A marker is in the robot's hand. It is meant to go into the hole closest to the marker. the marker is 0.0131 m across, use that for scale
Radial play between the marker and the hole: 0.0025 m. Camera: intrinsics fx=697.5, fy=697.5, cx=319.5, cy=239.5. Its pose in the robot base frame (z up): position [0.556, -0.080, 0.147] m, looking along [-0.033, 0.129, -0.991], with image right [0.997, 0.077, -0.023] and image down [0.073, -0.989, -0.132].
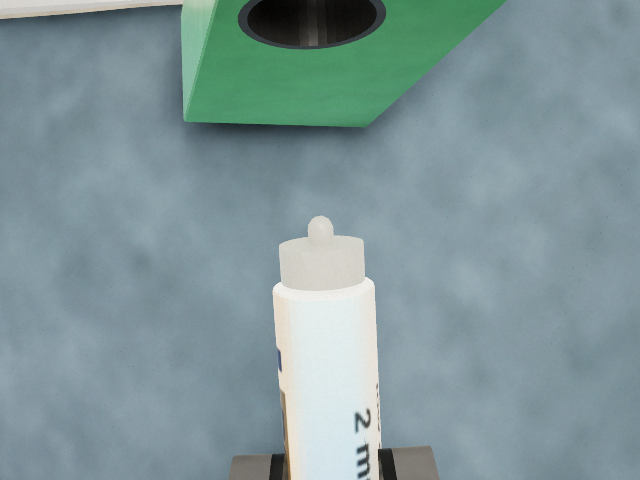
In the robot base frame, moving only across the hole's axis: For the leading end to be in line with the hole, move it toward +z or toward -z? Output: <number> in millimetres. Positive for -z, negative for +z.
5.4
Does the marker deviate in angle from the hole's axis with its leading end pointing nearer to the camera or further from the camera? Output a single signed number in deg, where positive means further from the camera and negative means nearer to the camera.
-19
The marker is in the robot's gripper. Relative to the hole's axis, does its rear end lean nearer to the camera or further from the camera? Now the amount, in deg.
19 degrees further
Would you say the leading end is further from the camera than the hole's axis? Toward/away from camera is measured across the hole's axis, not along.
No
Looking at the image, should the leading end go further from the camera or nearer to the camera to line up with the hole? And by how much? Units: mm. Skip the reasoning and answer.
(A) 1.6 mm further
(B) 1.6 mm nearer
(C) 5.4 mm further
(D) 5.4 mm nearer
C
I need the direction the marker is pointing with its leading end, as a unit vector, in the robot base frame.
[-0.12, 0.94, 0.32]
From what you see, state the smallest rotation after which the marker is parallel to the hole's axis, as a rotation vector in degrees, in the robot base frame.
[-18, -2, 0]
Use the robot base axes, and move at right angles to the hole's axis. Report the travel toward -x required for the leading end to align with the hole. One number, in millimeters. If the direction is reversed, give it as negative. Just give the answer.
-0.3
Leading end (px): [319, 215]
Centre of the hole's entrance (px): [312, 19]
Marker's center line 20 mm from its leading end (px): [328, 365]
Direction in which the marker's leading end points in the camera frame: [-0.06, -0.98, -0.19]
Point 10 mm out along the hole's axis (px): [315, 88]
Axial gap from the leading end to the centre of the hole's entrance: 28.8 mm
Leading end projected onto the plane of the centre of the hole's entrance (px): [308, 1]
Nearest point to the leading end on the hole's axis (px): [323, 222]
